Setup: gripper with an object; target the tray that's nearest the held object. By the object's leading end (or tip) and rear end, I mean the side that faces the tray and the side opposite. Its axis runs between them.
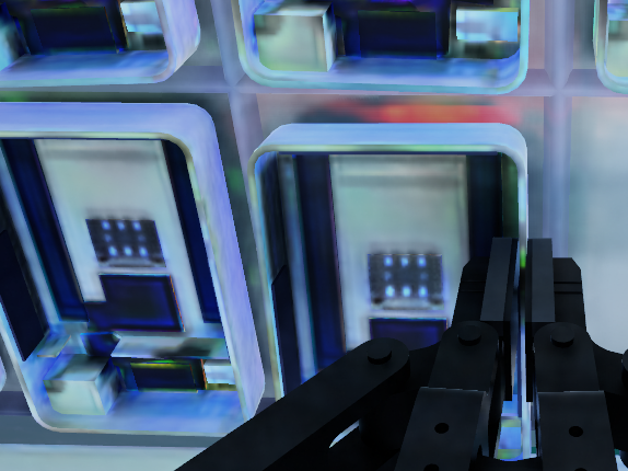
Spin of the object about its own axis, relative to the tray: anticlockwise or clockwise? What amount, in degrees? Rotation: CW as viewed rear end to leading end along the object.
1° anticlockwise
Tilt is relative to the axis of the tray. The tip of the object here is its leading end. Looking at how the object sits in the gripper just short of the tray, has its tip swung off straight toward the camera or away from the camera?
Its tip has swung 9° away from the camera.
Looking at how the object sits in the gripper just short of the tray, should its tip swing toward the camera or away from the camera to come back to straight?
Its tip should swing 9° toward the camera.
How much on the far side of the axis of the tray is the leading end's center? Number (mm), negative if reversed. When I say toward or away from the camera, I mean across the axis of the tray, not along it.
0
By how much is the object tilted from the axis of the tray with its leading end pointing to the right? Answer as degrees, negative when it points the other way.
2
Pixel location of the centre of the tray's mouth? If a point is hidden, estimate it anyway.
[409, 277]
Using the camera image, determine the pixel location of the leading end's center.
[408, 299]
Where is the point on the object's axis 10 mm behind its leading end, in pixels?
[402, 319]
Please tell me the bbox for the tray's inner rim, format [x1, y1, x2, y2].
[238, 92, 553, 427]
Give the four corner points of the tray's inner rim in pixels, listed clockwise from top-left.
[238, 92], [553, 96], [547, 427], [296, 419]
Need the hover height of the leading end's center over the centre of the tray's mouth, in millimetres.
9
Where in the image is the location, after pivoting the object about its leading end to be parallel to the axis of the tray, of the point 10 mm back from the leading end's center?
[402, 324]
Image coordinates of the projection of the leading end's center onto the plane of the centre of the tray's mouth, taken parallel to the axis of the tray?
[412, 279]
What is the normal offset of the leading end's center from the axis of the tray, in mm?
1
